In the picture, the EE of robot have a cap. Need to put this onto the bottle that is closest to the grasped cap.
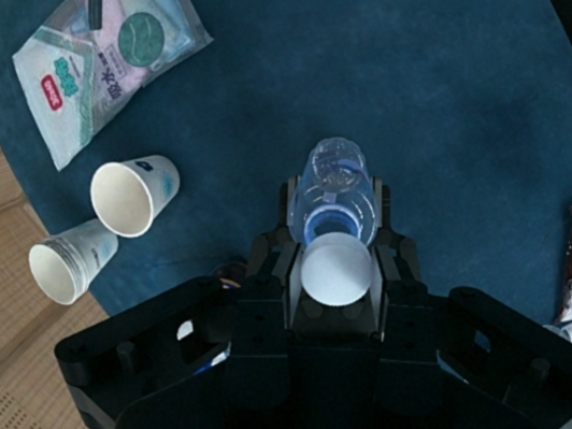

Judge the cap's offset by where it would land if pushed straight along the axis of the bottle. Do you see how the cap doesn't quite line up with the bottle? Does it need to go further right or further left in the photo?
It needs to go further left.
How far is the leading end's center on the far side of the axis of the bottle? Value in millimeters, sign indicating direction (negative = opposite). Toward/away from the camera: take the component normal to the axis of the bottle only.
-3.1
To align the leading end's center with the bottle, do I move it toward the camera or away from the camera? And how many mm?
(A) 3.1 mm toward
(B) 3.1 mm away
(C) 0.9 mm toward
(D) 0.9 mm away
B
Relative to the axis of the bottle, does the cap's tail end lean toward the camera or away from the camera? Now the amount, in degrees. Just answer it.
4° toward
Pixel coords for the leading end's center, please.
(336, 264)
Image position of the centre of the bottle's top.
(331, 242)
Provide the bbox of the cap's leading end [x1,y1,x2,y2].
[302, 232, 371, 294]
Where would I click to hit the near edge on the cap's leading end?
(338, 232)
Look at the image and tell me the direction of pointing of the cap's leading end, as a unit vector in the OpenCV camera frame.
[0.01, -0.14, 0.99]
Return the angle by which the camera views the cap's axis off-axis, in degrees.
25
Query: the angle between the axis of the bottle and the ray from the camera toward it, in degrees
26
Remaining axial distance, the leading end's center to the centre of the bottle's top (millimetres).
29.2 mm
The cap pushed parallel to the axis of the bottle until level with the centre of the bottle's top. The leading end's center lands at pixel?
(337, 237)
